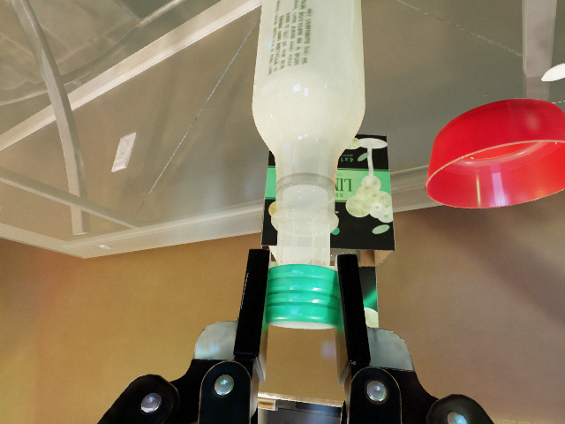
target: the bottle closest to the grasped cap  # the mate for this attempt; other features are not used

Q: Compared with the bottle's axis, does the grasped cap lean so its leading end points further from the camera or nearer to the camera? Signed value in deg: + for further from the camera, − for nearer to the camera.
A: 1
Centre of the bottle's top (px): (303, 264)
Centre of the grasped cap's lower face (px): (302, 272)
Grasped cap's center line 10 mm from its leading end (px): (301, 301)
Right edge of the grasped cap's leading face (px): (339, 274)
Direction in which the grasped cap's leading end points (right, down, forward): [0.06, -0.92, 0.39]
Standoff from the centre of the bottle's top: 3.9 mm
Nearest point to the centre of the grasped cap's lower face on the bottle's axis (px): (302, 274)
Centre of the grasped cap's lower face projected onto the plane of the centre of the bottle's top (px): (303, 261)
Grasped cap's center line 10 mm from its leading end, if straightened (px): (301, 302)
